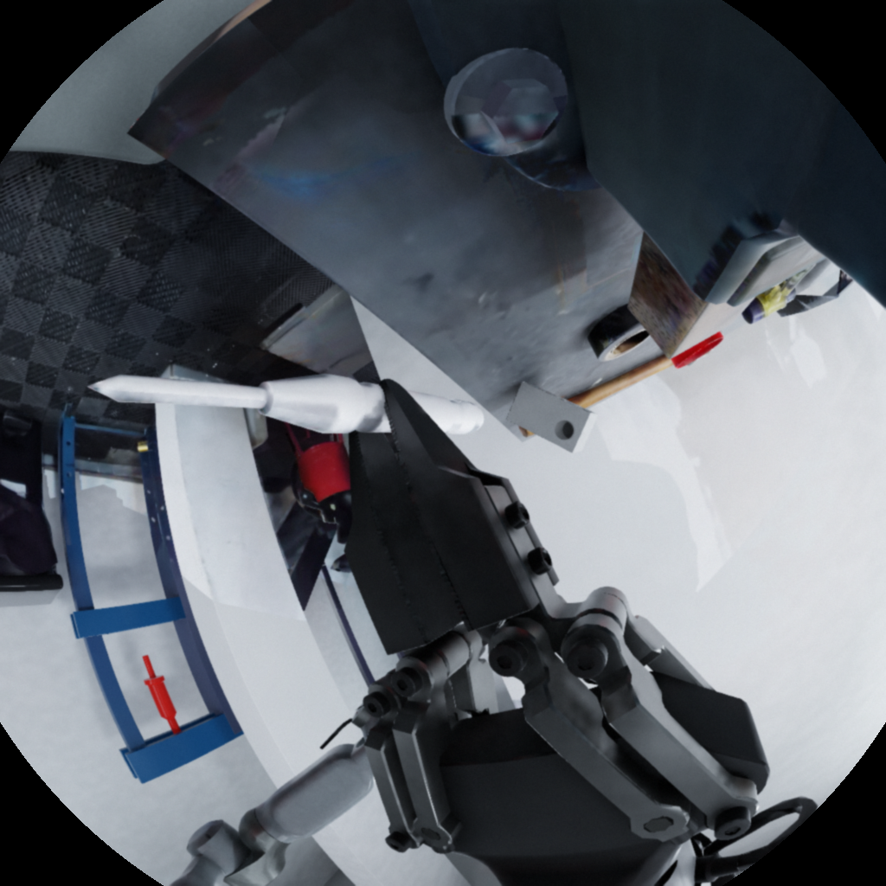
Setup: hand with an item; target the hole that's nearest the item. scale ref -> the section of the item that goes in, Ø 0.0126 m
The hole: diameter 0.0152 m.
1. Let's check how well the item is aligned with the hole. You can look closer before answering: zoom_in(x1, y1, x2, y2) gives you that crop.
zoom_in(370, 310, 580, 520)
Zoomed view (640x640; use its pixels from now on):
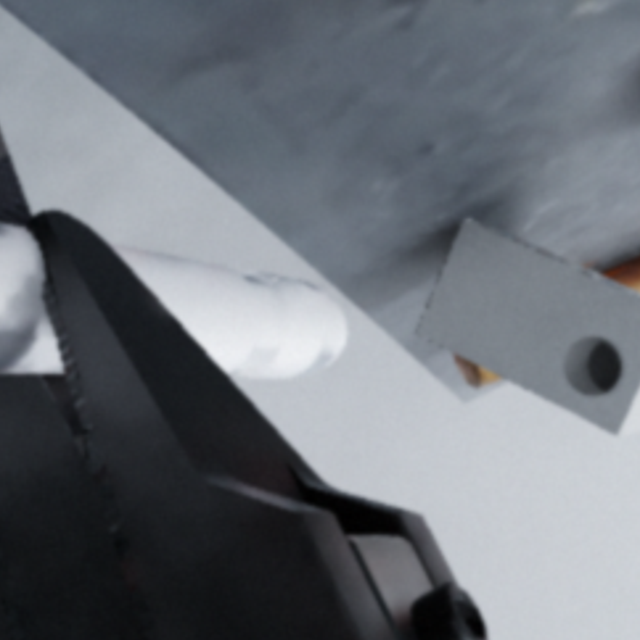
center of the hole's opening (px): [592, 366]
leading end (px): [316, 331]
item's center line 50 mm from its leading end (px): [103, 309]
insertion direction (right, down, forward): [0.55, -0.04, 0.84]
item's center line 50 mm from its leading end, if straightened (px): [61, 321]
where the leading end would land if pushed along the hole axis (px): [590, 346]
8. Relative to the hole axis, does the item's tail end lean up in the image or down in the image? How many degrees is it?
up, 1°
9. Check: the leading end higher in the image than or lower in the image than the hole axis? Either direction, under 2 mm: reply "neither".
higher
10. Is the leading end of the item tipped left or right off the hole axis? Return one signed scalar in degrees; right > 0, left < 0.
-6
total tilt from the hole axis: 6°
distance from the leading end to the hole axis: 5.0 mm
